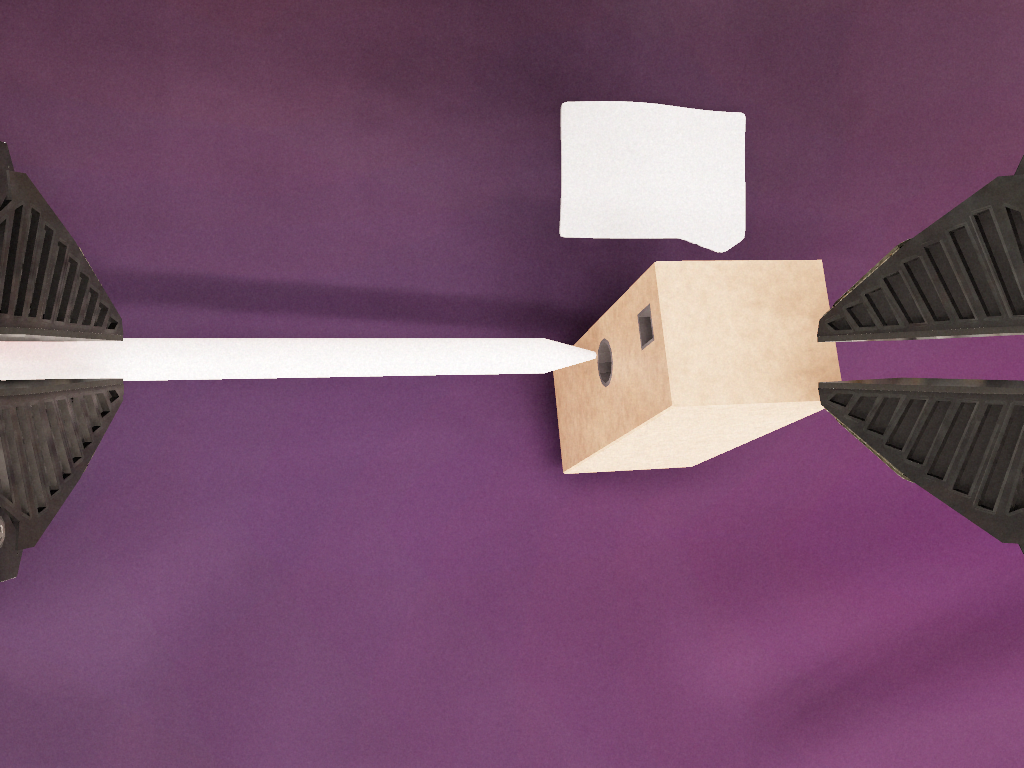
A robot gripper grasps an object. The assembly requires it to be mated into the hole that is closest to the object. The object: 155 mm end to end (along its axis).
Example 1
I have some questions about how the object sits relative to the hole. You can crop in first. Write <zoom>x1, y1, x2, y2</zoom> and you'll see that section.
<zoom>480, 270, 640, 430</zoom>
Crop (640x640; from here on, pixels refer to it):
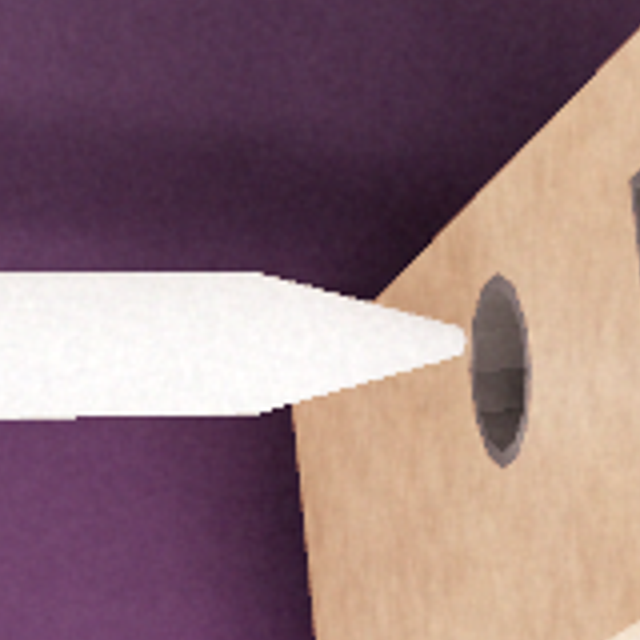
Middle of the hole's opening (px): x=500, y=370
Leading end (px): x=463, y=341
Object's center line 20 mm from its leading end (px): x=183, y=343
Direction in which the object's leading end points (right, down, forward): [0.89, -0.02, 0.46]
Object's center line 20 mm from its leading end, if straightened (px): x=154, y=350
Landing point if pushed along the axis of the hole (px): x=467, y=340
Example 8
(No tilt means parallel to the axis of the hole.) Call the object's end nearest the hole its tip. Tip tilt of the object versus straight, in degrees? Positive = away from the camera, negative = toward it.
+14°
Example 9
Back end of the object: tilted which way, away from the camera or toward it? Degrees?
Toward the camera, 14°
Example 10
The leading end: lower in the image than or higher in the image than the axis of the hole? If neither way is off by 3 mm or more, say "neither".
neither
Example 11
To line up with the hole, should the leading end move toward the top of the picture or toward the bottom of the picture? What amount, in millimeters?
Down, 1.9 mm
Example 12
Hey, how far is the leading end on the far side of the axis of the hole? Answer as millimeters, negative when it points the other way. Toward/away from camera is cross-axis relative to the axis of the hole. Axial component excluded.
6.4
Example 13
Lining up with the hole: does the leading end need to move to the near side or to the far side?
Near side
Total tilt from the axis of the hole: 14 degrees
